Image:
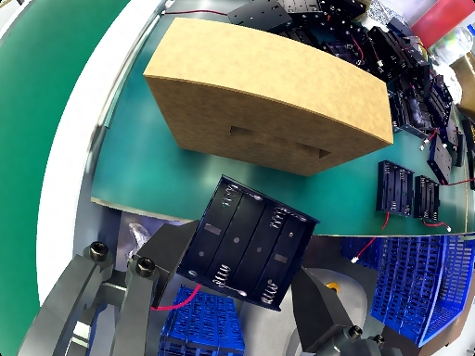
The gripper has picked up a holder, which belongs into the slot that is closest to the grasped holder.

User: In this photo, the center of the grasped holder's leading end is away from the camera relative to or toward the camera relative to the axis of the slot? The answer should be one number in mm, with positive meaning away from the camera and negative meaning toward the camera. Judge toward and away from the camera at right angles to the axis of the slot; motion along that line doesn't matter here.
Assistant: 0
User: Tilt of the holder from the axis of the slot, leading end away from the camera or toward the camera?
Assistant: Away
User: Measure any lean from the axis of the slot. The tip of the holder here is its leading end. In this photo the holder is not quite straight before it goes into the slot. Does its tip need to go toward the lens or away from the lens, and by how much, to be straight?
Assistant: Toward the lens, 6°
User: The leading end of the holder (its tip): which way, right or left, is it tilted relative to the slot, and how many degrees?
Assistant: Right, 13°
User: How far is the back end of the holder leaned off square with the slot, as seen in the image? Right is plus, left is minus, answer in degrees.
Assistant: -13°
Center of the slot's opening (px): (281, 143)
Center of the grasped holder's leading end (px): (271, 199)
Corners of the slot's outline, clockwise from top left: (231, 125), (332, 152), (319, 158), (229, 135)
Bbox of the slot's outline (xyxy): [229, 125, 332, 158]
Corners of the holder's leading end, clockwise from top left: (223, 172), (321, 220), (309, 220), (221, 178)
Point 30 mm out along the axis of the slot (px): (273, 191)
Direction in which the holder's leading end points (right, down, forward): [0.42, -0.88, 0.22]
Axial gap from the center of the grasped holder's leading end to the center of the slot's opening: 35 mm
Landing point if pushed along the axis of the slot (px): (280, 143)
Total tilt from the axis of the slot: 14°
